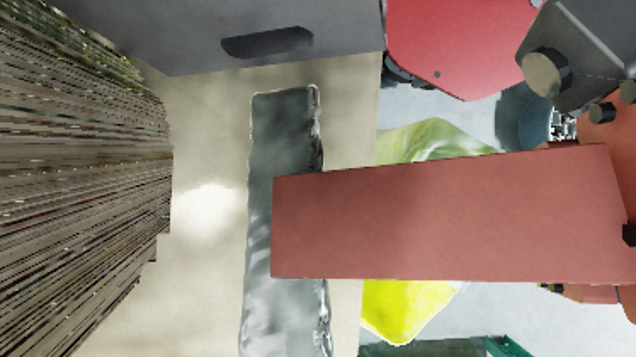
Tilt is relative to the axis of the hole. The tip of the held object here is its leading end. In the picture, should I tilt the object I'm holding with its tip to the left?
No

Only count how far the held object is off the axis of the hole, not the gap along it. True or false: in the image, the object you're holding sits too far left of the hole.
False

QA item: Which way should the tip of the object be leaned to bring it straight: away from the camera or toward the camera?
The tip should be leaned 4.7° toward the camera.

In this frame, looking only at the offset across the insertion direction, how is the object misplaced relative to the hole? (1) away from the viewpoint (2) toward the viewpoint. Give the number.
1
